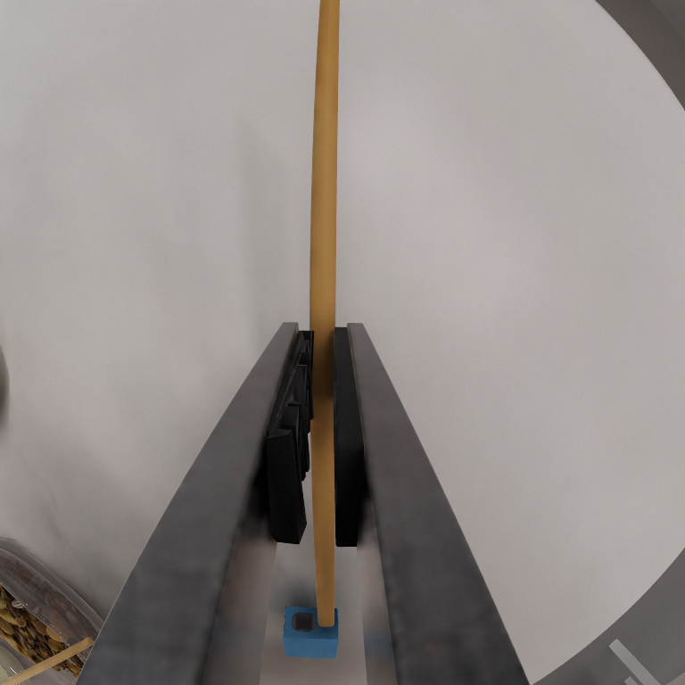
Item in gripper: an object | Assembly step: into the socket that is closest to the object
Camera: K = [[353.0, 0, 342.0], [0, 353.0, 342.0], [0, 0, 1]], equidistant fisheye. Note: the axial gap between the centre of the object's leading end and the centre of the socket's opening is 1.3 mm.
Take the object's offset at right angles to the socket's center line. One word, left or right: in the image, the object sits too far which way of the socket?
right

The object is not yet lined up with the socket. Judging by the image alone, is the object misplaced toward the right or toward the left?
Toward the right

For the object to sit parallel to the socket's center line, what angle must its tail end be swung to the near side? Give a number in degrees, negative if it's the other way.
2

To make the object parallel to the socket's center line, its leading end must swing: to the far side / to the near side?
Far side

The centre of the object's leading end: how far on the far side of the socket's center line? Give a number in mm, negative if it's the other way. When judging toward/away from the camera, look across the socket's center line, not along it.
0.3

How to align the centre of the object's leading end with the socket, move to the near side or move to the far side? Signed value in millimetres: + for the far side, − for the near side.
-0.3

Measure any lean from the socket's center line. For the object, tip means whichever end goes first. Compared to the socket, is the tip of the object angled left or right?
Right.
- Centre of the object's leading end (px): (326, 621)
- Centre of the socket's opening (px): (303, 621)
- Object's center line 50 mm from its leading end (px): (324, 553)
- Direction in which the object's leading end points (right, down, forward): [-0.02, 0.96, 0.26]
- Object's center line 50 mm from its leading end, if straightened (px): (333, 557)
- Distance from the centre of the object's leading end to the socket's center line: 9.7 mm
